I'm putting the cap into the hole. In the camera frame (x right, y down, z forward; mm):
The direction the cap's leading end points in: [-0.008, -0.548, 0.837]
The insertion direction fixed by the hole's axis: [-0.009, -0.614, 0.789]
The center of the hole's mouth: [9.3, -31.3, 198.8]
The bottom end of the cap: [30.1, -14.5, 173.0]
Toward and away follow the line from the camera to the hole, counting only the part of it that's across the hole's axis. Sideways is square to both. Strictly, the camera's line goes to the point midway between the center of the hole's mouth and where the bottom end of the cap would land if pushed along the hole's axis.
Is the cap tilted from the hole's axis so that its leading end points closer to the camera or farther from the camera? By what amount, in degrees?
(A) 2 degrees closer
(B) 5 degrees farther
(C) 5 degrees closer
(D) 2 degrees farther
B
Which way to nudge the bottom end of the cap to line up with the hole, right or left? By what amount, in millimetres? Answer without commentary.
20.6 mm left
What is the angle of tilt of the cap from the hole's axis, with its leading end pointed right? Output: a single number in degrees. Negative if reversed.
-1
